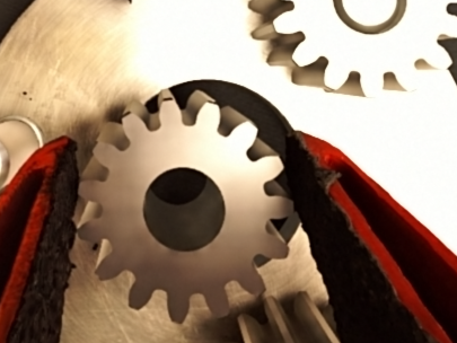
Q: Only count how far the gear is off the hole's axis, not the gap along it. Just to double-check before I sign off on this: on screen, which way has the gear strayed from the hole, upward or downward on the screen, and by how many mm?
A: Upward, 2 mm
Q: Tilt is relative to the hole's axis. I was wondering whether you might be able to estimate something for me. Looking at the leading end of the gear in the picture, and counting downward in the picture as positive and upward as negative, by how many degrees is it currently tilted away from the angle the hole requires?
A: -2°
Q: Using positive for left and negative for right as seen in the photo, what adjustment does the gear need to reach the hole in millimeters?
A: -9 mm
